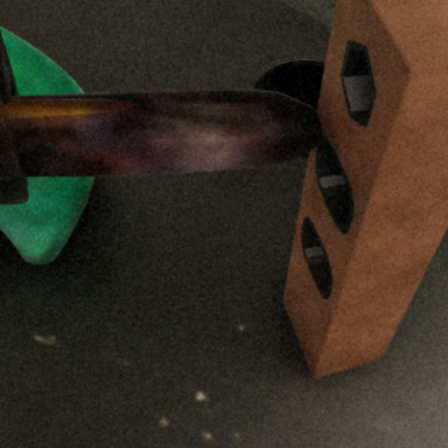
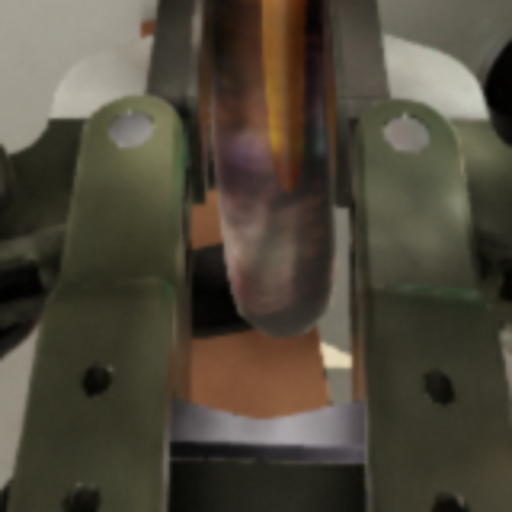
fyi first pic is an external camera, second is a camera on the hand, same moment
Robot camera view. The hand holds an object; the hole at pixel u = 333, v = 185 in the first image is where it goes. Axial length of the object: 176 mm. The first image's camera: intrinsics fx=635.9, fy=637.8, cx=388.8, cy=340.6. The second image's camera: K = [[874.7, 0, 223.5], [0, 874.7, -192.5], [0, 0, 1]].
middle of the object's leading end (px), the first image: [316, 126]
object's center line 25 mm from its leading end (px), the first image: [228, 127]
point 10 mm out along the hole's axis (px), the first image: [301, 190]
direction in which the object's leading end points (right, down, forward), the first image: [0.92, -0.14, 0.36]
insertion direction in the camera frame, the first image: [0.89, -0.24, 0.38]
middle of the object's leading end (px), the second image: [284, 319]
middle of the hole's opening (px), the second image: [222, 287]
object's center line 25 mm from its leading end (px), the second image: [283, 239]
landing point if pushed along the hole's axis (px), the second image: [286, 326]
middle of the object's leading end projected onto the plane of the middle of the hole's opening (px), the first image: [324, 125]
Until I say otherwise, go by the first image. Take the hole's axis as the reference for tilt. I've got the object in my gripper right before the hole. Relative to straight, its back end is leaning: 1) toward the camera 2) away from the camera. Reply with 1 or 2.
2
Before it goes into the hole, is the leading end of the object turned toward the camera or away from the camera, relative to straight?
toward
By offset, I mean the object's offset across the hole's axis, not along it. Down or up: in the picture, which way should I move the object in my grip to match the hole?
down
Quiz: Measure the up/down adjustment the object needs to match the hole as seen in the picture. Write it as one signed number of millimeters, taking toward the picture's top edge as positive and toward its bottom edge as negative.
-17 mm
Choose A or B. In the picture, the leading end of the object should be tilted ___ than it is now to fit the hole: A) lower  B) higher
B
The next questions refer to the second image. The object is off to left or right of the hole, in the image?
Right
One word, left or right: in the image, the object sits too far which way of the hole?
right
